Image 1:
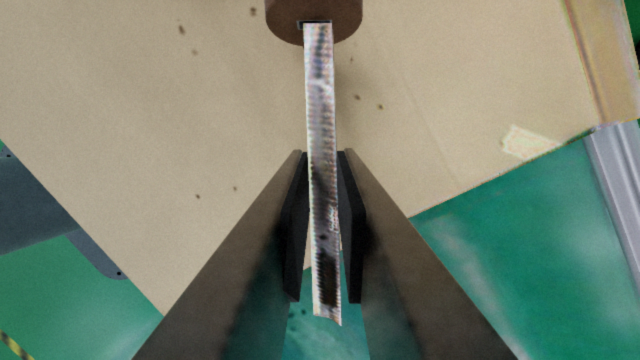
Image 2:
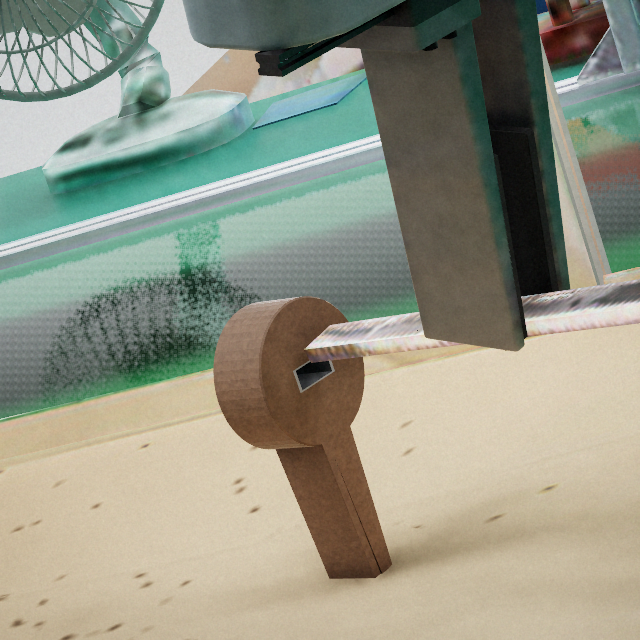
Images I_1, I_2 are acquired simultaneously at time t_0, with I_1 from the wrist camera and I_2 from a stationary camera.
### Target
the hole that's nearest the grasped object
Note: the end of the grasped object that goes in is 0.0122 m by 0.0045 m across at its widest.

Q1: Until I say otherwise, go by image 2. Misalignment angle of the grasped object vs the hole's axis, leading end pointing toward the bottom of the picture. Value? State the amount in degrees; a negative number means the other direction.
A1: +1
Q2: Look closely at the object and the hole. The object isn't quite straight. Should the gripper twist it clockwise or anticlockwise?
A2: clockwise
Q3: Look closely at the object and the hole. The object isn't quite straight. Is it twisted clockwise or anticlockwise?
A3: anticlockwise
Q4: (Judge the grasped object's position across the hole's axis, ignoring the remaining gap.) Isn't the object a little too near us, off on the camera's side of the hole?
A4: Yes
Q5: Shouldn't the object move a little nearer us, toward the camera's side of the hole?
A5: No
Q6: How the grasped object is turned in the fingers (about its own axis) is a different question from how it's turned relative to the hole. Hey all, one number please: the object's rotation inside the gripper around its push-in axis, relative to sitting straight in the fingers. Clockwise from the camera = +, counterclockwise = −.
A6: -10°
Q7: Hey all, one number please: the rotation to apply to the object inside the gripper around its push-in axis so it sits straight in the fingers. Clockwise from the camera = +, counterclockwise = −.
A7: 10°
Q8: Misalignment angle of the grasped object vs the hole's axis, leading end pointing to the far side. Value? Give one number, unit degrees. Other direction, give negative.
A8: +1
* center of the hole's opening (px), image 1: (314, 24)
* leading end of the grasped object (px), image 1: (318, 24)
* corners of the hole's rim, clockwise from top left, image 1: (298, 21), (329, 20), (329, 28), (299, 29)
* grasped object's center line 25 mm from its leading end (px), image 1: (319, 87)
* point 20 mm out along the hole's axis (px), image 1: (315, 72)
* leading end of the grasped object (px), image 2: (318, 344)
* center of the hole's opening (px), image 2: (314, 371)
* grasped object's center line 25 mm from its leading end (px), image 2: (383, 335)
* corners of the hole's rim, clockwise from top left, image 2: (295, 371), (325, 351), (332, 370), (302, 390)
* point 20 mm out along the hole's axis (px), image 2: (365, 365)
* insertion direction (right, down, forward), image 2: [-0.72, 0.08, 0.69]
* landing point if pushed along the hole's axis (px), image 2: (309, 345)
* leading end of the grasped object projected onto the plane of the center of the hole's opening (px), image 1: (318, 14)
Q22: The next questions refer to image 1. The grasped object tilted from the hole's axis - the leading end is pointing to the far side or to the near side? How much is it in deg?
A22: far side, 1°
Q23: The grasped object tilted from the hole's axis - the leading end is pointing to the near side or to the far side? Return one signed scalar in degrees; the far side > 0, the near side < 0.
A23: +1
